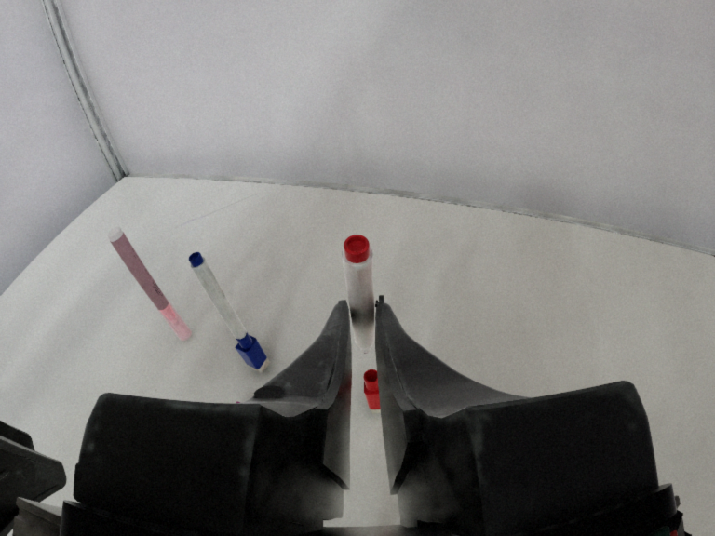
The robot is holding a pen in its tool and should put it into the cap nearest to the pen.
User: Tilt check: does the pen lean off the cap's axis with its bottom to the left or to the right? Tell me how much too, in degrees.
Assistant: 3 deg left

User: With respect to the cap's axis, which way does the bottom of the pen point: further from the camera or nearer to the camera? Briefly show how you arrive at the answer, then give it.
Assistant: If it were straight, the pen would be seen about 34° from end-on
It's seen about 21° from end-on
Its top leans 34 - 21 = 13° nearer to the camera, so its bottom points further from the camera
Final answer: further

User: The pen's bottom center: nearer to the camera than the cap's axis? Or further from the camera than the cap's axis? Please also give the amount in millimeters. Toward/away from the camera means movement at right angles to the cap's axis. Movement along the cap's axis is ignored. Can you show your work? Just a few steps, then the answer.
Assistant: Bottom at [365, 351], cap at [371, 375]
Gap along the axis ≈ 30.0 mm
Pushed straight in, it lands at [372, 379]
Its miss has a component of 4.0 px nearer to the camera
Scale that way ≈ 1.53 px/mm
Offset = 4.0 / 1.53 = 2.6 mm
Final answer: 2.6 mm nearer

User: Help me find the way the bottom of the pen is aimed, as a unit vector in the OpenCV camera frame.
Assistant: [0.05, 0.56, 0.83]
